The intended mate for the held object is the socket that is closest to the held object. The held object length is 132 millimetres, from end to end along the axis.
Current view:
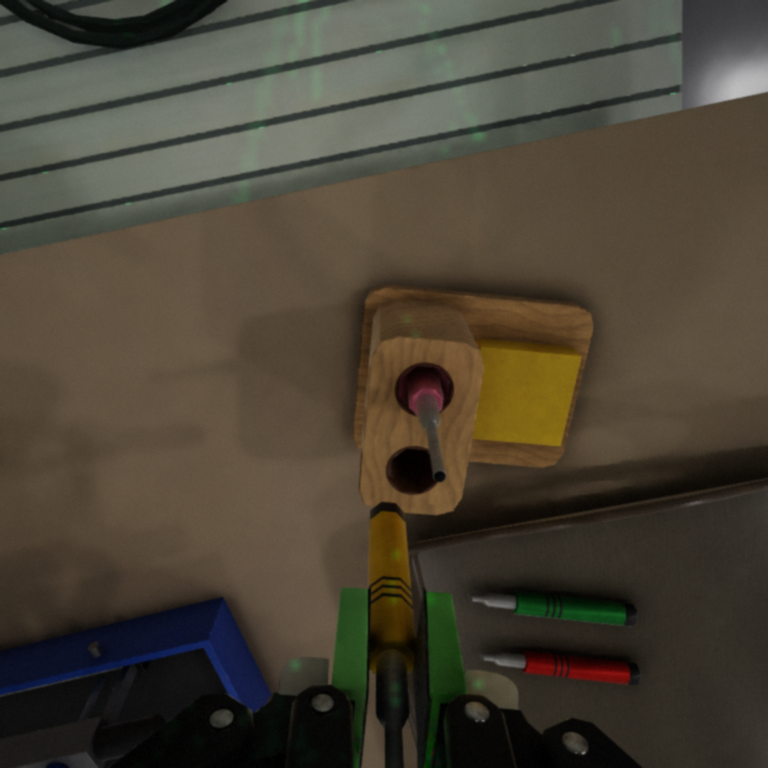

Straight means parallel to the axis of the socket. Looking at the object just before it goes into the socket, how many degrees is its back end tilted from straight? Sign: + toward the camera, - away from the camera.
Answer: +5°
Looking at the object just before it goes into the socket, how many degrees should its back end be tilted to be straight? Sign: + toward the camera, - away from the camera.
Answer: -5°
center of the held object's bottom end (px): (386, 516)
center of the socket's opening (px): (413, 470)
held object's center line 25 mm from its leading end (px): (388, 553)
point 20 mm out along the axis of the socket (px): (416, 496)
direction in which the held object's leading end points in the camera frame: [-0.01, -0.29, 0.96]
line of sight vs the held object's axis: 30 degrees
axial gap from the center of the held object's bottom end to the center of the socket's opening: 33.4 mm
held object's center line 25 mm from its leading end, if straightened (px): (387, 558)
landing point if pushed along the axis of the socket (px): (386, 471)
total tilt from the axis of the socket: 5 degrees
